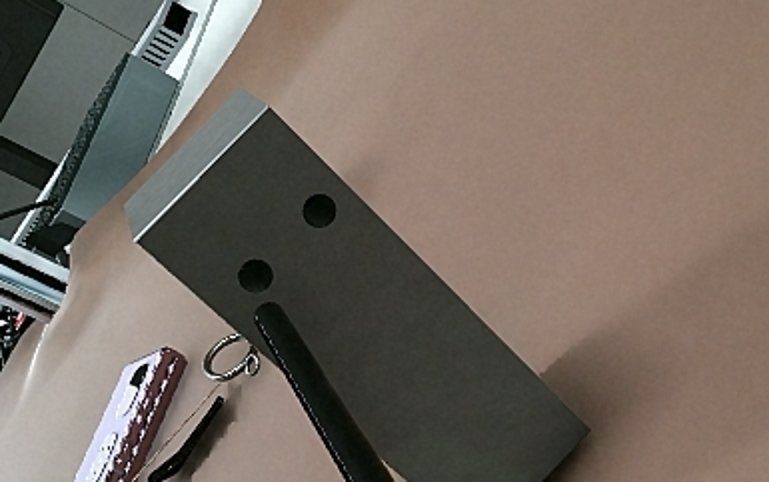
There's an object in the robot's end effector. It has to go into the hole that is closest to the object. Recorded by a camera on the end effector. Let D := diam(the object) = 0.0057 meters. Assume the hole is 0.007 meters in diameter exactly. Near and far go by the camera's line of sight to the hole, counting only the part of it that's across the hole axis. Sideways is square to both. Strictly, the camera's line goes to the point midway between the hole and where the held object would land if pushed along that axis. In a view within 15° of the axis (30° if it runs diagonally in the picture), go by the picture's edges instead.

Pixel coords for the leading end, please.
(269, 317)
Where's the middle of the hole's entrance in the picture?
(255, 276)
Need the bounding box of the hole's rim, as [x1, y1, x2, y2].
[238, 259, 272, 292]
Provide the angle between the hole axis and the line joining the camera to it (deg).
15
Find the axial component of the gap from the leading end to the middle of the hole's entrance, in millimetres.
26.3
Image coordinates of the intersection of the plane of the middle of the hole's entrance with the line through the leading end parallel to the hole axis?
(249, 283)
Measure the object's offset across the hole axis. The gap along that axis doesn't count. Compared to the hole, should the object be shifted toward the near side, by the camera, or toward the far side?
Toward the near side, 0.7 mm.
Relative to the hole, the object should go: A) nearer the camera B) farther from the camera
A
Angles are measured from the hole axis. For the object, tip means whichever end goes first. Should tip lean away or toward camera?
away
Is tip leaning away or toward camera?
toward
